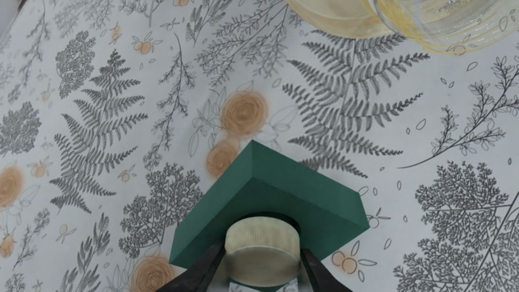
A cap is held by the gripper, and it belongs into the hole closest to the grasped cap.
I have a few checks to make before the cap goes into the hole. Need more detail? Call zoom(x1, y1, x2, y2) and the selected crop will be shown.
zoom(180, 142, 330, 292)
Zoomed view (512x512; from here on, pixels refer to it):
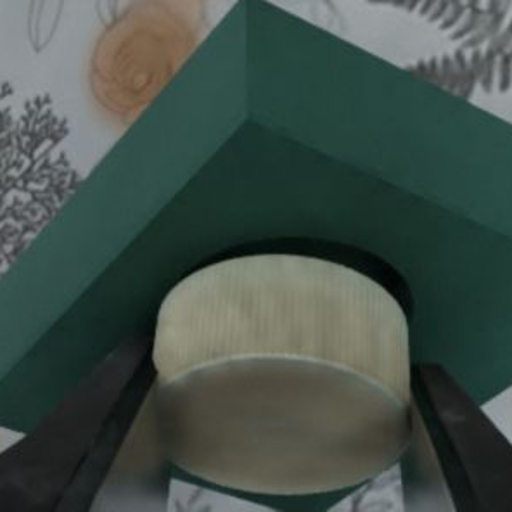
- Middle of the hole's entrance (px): x=290, y=314
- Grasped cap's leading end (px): x=282, y=331
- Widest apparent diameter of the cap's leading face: 249 px
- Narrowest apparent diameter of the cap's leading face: 144 px
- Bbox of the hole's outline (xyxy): [165, 237, 413, 381]
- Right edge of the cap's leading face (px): x=407, y=334
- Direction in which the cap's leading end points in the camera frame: [0.05, -0.65, 0.76]
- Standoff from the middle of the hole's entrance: 3.6 mm
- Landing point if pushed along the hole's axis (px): x=281, y=305
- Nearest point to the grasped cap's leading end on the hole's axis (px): x=290, y=339
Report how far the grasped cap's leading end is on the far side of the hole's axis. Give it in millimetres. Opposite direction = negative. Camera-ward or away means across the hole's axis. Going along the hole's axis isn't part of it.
-1.9
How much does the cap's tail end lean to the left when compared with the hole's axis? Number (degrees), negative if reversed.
3.6
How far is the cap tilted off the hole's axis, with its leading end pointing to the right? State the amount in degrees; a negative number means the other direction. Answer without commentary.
3.6
